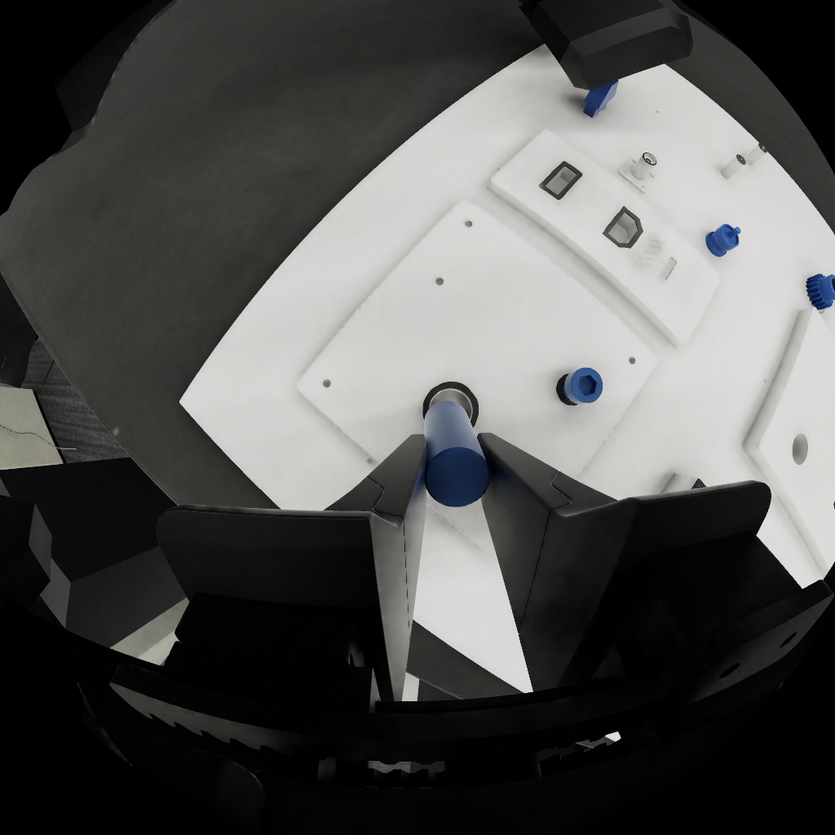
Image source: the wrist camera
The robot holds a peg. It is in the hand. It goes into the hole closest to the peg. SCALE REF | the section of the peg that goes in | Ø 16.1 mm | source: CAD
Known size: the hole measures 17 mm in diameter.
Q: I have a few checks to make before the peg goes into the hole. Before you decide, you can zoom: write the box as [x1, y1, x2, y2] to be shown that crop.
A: [370, 330, 530, 490]
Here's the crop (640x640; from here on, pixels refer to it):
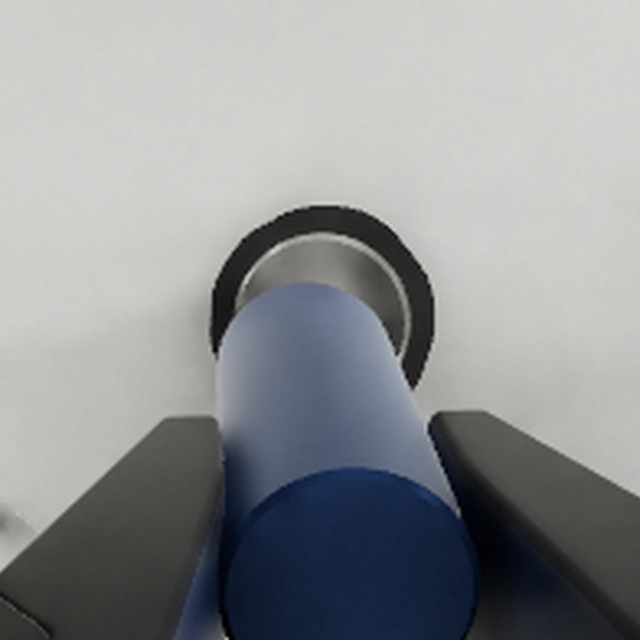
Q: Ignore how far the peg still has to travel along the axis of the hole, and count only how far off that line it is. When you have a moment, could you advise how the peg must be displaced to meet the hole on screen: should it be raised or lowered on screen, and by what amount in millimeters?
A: Raised, 4.4 mm
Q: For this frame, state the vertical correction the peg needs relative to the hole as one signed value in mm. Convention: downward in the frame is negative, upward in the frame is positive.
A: +4.4 mm
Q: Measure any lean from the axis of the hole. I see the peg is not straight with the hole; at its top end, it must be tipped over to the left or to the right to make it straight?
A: It must be tipped to the left.
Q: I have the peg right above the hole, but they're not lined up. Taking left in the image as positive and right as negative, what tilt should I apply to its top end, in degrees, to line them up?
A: 2°
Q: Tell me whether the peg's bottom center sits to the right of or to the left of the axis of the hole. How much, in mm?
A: left, 1.8 mm
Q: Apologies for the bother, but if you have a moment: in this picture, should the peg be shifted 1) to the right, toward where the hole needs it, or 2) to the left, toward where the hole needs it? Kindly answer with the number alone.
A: 1
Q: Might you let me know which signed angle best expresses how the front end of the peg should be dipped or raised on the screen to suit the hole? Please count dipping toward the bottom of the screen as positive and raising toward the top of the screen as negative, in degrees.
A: +16°
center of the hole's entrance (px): x=322, y=321
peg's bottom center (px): x=305, y=367
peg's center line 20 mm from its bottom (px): x=319, y=436
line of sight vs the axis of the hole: 2 degrees
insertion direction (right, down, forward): [0.06, 0.02, 1.00]
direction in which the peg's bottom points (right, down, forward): [0.02, -0.26, 0.97]
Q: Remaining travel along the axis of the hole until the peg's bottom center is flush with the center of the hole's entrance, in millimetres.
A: Unclear when looking along the axis: probably 1 to 17 mm. A look from the side would settle it.
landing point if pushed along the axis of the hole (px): x=303, y=367
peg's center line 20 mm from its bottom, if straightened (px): x=309, y=366
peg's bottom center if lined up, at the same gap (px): x=325, y=318
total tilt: 16 degrees
